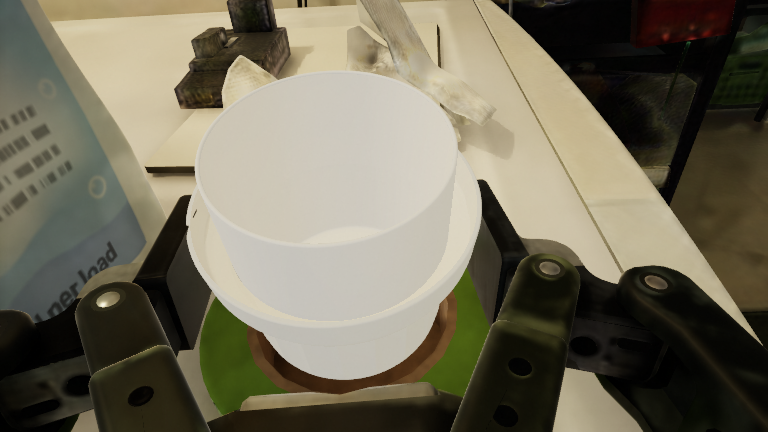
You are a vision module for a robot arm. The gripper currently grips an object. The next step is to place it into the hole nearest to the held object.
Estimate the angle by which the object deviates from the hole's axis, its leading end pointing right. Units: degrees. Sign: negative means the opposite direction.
-1

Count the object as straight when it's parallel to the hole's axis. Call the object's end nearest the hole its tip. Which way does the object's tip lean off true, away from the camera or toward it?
Away

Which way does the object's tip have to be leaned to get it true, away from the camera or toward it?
Toward

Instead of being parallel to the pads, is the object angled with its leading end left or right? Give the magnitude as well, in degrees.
Right, 2°
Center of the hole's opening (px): (352,307)
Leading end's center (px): (349,295)
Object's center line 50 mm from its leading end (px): (334,190)
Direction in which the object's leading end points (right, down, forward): [0.02, 0.65, 0.76]
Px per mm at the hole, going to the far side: 2.2
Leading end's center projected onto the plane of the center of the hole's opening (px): (351,307)
